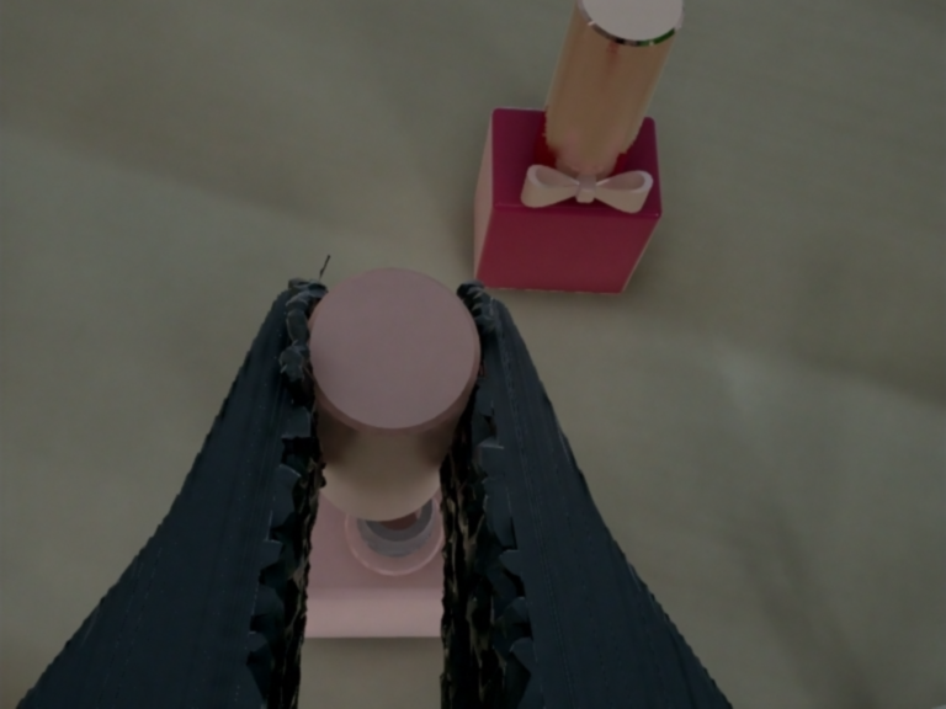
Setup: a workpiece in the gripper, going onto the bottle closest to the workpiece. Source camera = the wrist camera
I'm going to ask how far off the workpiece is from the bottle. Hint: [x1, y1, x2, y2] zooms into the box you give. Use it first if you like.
[280, 280, 590, 590]
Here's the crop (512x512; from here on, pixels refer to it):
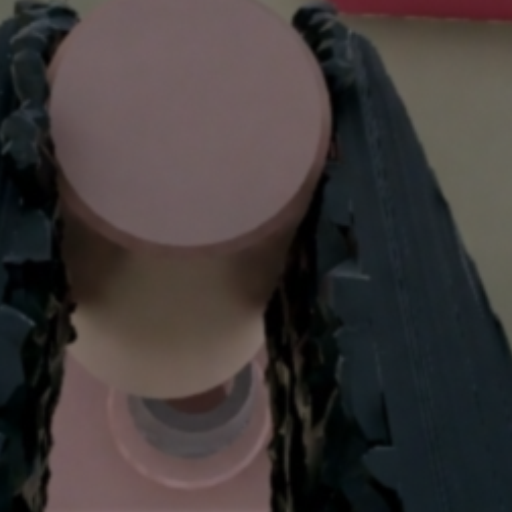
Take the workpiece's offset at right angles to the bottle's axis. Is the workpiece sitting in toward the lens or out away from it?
out
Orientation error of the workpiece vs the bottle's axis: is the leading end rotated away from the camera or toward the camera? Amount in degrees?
6° away
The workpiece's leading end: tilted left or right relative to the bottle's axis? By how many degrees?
1° left
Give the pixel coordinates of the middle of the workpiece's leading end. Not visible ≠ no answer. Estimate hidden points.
(164, 283)
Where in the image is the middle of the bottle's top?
(194, 375)
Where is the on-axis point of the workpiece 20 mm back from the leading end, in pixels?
(172, 221)
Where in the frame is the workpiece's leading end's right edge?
(278, 295)
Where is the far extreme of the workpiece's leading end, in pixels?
(177, 172)
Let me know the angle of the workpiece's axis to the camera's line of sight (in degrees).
12
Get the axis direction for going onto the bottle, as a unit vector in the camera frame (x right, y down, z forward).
[-0.10, 0.39, 0.92]
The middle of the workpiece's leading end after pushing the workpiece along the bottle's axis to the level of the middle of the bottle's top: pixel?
(158, 357)
